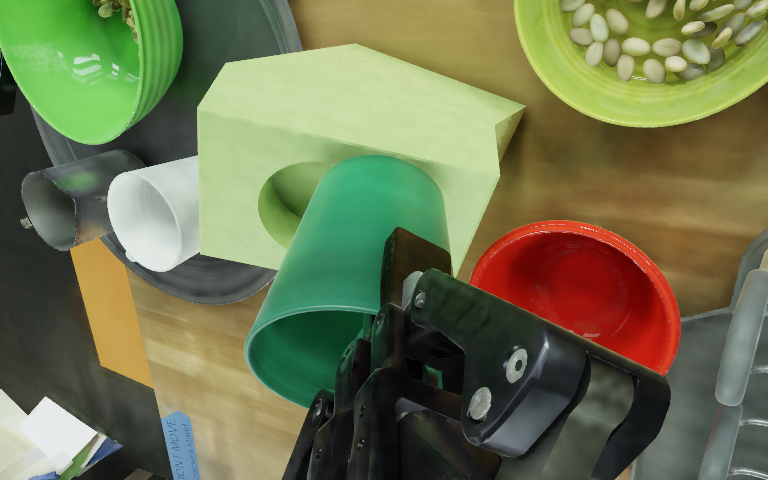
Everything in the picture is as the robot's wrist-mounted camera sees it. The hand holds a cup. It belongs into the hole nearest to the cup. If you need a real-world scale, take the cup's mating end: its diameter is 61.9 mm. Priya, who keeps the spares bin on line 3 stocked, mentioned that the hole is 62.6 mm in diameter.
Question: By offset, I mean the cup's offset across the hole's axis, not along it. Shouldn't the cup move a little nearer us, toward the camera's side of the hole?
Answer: No
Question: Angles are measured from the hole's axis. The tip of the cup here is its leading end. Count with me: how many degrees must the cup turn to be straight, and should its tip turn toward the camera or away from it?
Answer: 5 degrees, away from the camera.
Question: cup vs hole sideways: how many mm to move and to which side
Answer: 24.2 mm, left
